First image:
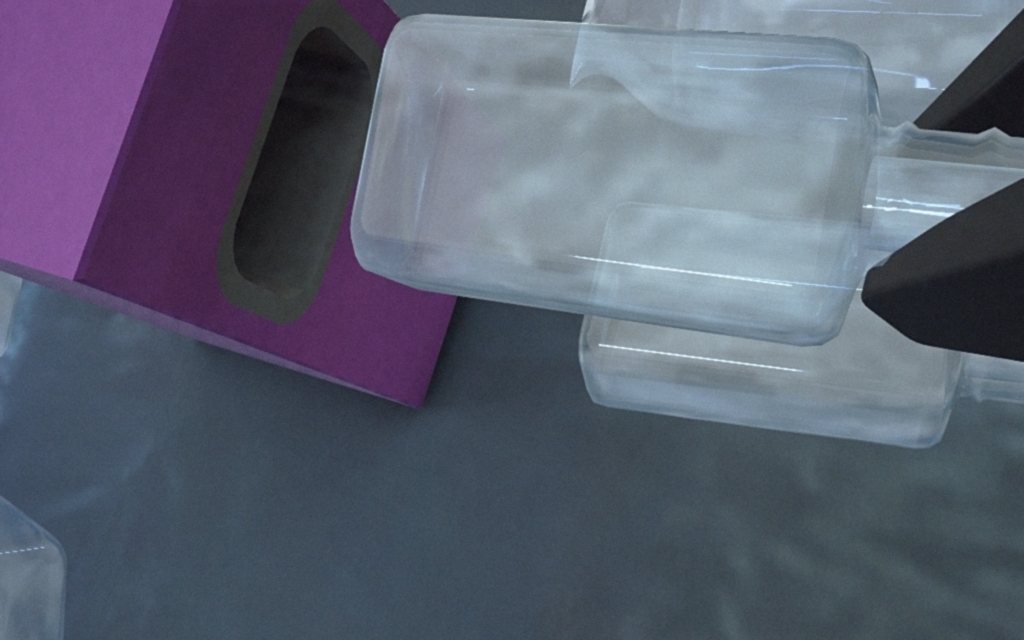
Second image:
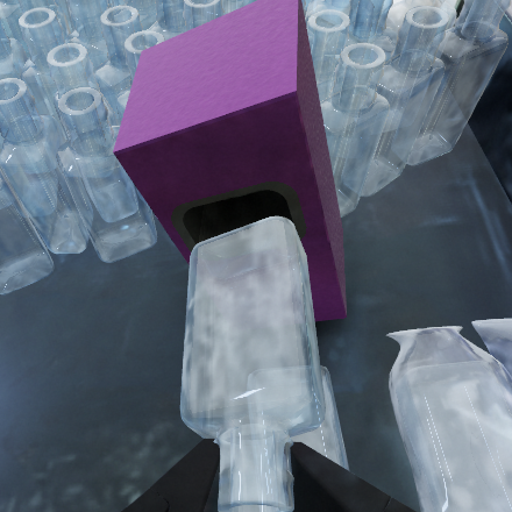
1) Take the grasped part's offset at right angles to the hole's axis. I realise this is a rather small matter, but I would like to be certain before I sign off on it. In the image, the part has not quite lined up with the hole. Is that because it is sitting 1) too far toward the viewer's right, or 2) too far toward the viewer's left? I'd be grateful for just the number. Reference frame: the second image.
1
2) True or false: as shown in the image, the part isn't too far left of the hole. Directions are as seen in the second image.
True
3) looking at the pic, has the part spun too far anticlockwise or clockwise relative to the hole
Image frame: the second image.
anticlockwise
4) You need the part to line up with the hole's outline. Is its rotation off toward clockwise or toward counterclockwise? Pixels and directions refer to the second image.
It's off toward counterclockwise.
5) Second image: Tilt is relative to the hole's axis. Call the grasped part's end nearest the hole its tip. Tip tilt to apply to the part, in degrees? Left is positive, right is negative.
-4.3°
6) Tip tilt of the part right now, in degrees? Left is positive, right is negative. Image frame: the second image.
+4.3°
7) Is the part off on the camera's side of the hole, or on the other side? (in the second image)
the camera's side
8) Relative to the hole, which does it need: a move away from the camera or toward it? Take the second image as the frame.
away
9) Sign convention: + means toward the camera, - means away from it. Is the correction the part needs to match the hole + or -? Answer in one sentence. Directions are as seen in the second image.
The correction is -.
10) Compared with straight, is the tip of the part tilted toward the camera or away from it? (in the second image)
The tip is tilted 5.3° away from the camera.
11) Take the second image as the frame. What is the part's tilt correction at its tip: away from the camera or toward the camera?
The tip needs 5.3° toward the camera.
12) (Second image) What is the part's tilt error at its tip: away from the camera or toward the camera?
The tip is off by 5.3° away from the camera.
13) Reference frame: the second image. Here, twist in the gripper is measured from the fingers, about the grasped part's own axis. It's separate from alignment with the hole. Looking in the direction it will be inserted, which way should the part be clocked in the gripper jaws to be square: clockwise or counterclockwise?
Clockwise
